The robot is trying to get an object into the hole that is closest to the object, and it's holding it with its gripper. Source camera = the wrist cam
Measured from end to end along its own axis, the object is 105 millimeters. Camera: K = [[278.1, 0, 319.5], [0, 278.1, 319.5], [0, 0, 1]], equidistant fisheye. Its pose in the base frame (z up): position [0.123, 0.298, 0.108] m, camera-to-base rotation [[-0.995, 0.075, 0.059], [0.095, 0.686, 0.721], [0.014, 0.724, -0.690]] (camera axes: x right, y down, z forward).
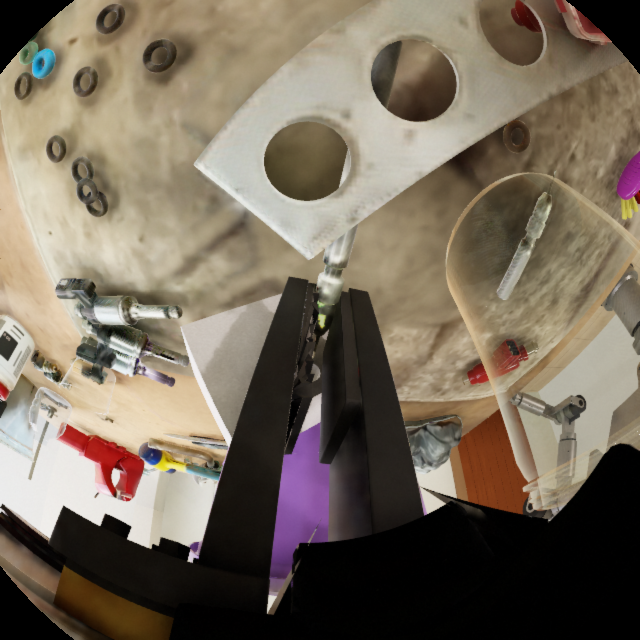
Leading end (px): (312, 358)
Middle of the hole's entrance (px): (309, 371)
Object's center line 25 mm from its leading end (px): (326, 299)
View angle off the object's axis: 49°
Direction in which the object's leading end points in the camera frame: [-0.19, 0.82, 0.54]
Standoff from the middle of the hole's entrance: 2.2 mm
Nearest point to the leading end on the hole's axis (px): (310, 368)
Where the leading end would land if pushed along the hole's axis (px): (311, 361)
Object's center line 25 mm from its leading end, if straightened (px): (326, 310)
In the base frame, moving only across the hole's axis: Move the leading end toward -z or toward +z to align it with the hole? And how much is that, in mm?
4.5 mm +z
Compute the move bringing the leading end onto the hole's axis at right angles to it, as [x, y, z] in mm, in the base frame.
[0.8, -0.2, 4.5]
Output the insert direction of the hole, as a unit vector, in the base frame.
[0.28, 0.96, 0.00]
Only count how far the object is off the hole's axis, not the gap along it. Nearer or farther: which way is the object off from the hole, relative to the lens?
Farther
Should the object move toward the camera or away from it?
toward
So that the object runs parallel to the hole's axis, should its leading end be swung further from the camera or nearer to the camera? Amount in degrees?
12° further
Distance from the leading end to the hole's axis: 4.6 mm
